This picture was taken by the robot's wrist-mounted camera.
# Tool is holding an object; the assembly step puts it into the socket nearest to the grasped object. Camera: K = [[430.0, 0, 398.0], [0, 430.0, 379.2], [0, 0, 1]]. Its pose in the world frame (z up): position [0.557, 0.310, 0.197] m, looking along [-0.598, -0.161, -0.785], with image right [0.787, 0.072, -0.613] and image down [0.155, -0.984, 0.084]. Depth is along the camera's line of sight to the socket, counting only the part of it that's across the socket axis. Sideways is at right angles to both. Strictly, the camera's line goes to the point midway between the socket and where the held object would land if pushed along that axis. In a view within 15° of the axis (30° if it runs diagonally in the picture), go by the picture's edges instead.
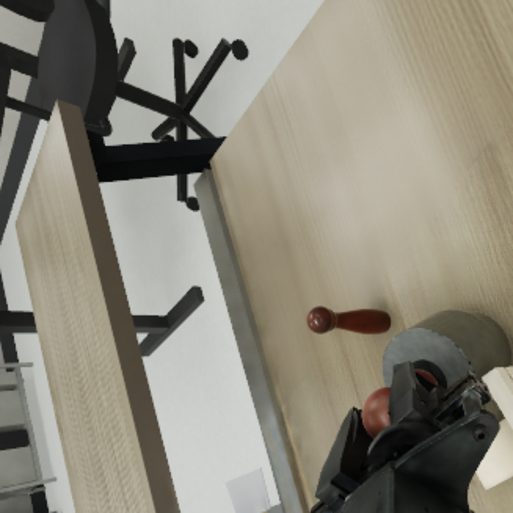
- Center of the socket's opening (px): x=426, y=381
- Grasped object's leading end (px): x=419, y=388
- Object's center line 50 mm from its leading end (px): x=388, y=417
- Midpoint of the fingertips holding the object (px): x=391, y=399
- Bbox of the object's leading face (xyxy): [400, 368, 439, 407]
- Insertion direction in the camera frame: [0.55, -0.39, 0.74]
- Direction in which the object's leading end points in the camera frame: [0.33, -0.25, 0.91]
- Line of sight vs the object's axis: 23°
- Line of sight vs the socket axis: 40°
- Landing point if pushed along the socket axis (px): x=426, y=383
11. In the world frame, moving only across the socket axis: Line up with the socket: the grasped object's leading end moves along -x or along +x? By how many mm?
+x, 0.5 mm
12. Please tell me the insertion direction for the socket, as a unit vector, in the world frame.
[-0.07, 0.31, -0.95]
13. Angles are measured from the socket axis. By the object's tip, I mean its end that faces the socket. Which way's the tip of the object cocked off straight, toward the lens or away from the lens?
Away
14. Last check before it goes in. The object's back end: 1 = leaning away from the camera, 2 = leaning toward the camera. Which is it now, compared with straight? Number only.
2
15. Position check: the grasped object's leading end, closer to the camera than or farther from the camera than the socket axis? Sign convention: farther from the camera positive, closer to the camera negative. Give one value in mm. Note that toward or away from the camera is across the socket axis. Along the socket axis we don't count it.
1.3
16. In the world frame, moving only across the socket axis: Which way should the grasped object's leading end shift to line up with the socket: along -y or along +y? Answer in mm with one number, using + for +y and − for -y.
1.4
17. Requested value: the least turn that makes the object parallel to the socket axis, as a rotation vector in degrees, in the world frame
[10, -14, -5]
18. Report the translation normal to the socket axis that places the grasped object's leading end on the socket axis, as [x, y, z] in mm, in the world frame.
[0.5, 1.4, 0.4]
